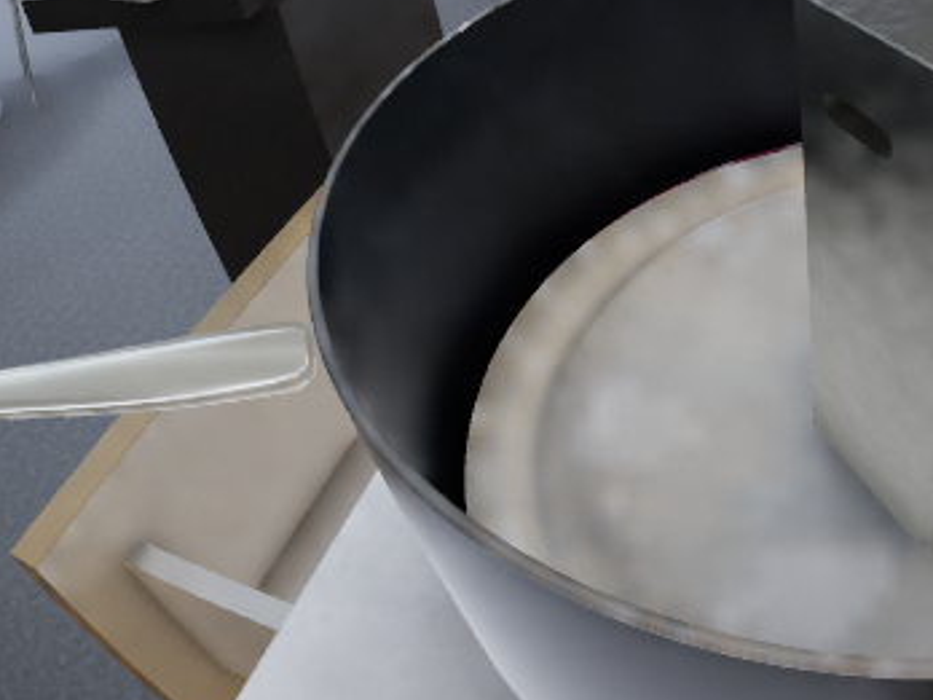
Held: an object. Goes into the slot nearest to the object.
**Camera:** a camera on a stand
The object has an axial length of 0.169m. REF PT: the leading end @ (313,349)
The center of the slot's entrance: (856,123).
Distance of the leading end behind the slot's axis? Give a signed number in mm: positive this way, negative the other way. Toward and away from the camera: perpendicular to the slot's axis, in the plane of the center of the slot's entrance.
3.6

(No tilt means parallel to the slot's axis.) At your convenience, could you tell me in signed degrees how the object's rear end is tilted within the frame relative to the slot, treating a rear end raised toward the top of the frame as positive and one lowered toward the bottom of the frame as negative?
+12.2°

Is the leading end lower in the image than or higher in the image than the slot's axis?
Lower

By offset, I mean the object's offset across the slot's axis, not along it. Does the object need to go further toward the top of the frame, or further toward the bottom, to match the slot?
Further toward the top

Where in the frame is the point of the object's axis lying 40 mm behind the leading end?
(47,387)

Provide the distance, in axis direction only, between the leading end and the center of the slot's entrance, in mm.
87.7 mm

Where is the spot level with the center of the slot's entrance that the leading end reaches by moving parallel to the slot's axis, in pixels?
(848,134)

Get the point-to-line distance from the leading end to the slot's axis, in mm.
3.8 mm
